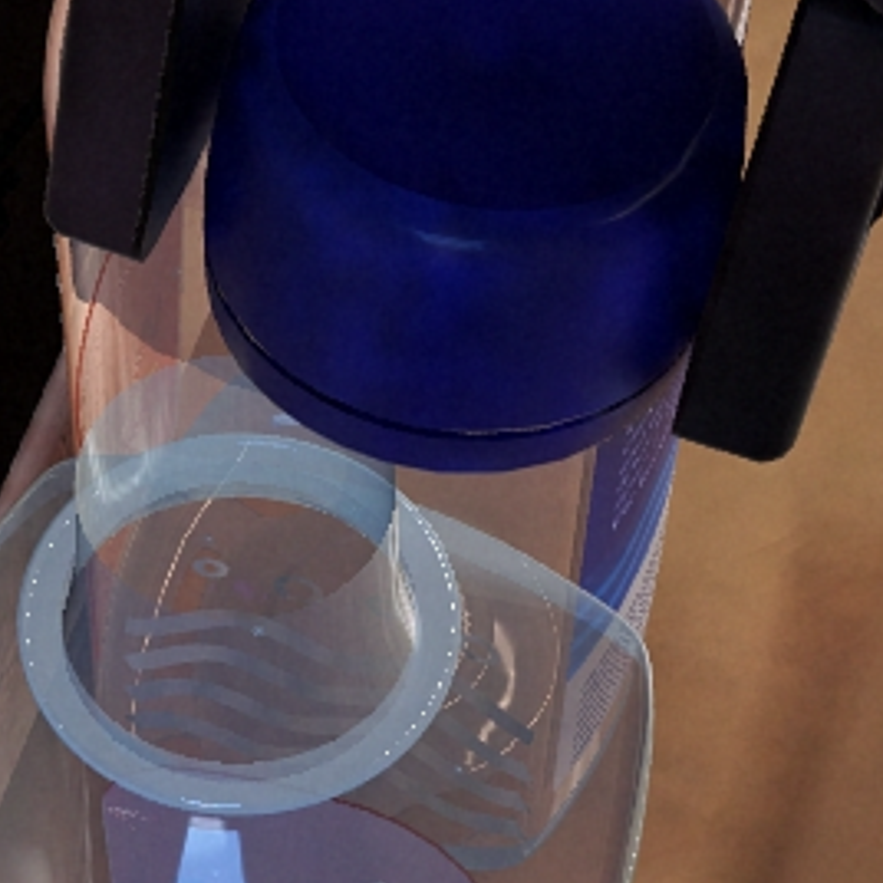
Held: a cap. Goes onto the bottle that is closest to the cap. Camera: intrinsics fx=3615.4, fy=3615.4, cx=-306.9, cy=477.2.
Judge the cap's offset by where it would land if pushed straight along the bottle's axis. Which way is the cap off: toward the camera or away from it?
Toward the camera, 6.5 mm.
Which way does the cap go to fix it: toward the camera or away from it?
Away from the camera, 6.5 mm.
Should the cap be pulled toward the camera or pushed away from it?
pushed
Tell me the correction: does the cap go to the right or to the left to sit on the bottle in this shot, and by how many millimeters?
To the left, 13.6 millimeters
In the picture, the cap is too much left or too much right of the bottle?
Too much right
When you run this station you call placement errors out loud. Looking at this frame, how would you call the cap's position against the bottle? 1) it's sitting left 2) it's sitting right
2
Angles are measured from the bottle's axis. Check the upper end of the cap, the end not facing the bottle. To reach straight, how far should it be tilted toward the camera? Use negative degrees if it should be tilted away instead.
4°
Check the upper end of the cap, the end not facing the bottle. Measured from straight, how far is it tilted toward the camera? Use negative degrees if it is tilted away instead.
-4°
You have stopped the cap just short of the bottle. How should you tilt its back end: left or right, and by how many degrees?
Left, 5°
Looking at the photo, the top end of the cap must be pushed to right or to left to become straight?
left
